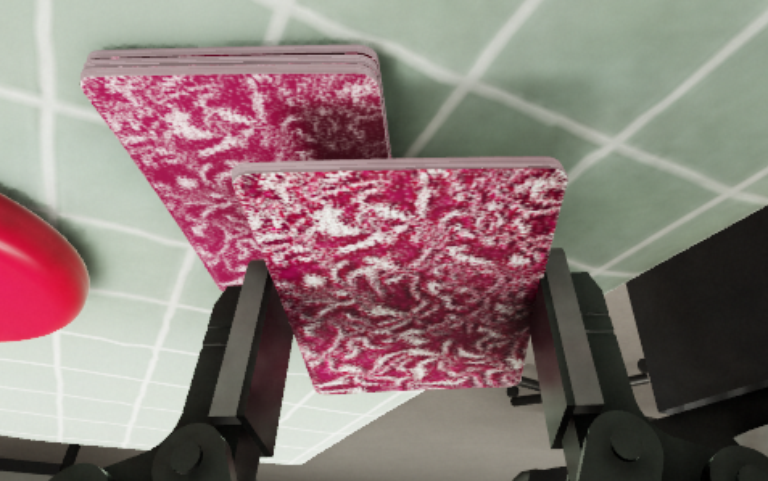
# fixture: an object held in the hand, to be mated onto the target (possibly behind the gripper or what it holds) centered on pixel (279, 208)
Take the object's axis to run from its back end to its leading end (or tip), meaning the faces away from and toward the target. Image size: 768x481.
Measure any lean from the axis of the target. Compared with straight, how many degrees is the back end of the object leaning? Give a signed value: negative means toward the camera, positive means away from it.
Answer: -6.2°
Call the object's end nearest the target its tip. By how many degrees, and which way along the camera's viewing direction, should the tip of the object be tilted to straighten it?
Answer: 6.2° toward the camera
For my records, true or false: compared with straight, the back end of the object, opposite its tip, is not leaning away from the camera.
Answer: True
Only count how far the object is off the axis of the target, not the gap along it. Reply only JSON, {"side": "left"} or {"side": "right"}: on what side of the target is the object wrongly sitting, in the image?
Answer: {"side": "right"}
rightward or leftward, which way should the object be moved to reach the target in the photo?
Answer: leftward
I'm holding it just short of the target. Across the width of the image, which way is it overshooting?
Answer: To the right.
